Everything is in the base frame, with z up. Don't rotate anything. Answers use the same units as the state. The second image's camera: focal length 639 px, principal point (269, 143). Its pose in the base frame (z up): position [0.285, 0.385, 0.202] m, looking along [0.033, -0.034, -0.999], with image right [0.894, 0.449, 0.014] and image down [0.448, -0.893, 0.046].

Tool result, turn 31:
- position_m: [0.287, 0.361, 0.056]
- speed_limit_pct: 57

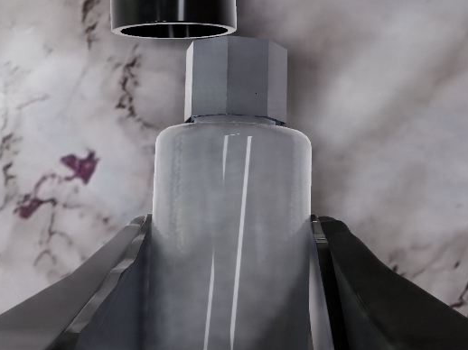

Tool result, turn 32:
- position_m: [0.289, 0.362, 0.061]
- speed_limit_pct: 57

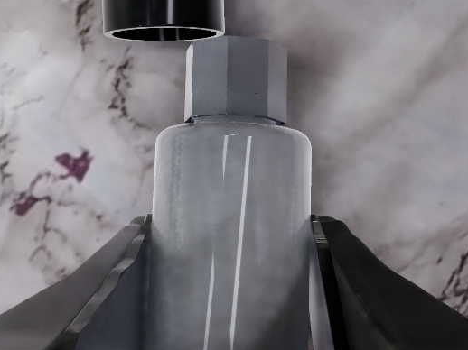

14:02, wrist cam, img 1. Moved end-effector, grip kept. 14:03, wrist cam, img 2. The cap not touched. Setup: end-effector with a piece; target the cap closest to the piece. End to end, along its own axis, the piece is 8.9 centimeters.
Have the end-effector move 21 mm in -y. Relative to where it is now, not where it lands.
[0.000, -0.021, 0.000]
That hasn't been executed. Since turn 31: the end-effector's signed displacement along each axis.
[0.002, 0.001, 0.005]
